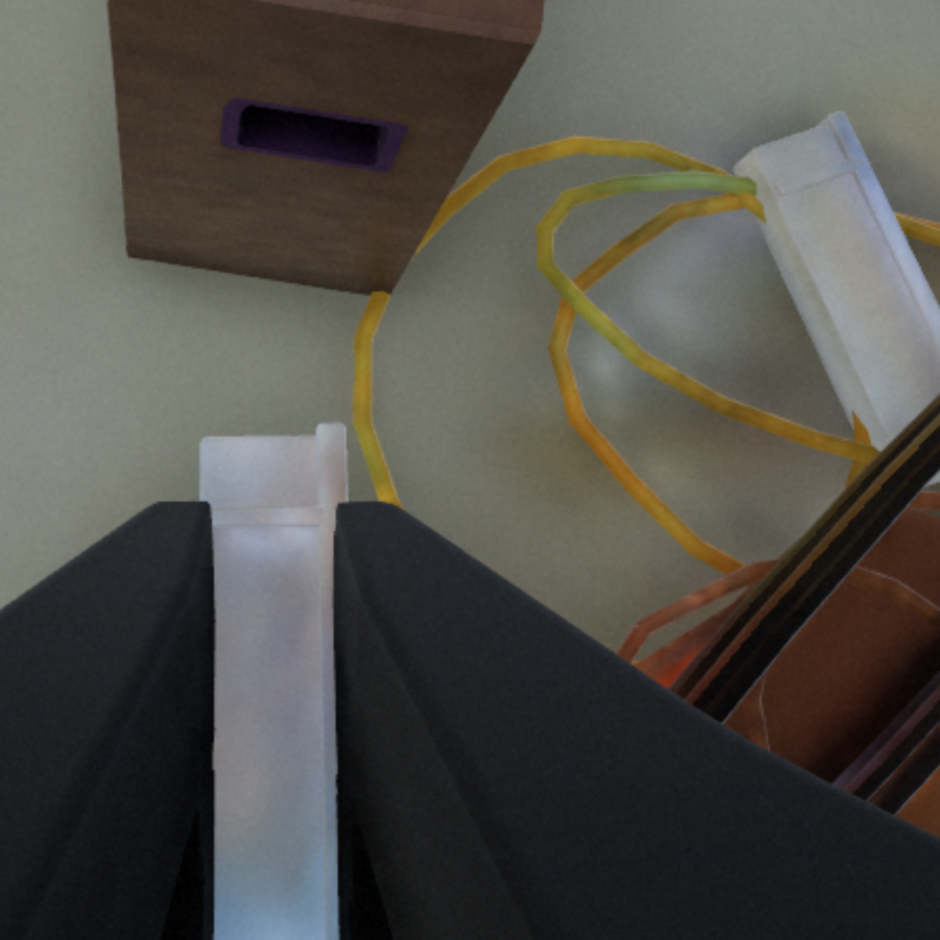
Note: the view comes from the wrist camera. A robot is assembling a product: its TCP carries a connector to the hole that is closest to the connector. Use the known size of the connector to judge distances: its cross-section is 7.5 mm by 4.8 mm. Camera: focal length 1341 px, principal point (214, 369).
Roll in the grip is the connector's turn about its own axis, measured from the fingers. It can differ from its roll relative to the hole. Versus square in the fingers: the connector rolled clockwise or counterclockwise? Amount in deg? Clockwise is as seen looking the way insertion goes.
1° counterclockwise
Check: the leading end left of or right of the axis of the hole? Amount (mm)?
0.4 mm right
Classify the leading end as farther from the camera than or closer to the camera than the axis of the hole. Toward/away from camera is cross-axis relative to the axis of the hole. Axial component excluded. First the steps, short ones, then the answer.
Leading end at (272, 431), hole at (310, 136)
Gap along the axis ≈ 18.8 mm
Pushed straight in, it lands at (320, 105)
Its miss has a component of 31.8 px closer to the camera
Scale that way ≈ 7.38 px/mm
Offset = 31.8 / 7.38 = 4.3 mm
Final answer: closer
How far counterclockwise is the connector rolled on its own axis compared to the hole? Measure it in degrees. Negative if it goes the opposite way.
6
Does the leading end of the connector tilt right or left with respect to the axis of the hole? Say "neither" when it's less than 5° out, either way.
left
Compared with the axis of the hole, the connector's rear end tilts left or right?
right
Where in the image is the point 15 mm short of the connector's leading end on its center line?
(275, 725)
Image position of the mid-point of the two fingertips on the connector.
(273, 615)
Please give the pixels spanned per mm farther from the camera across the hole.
7.0
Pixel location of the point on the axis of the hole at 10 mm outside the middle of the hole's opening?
(286, 296)
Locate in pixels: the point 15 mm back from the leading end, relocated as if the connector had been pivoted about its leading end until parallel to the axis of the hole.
(230, 722)
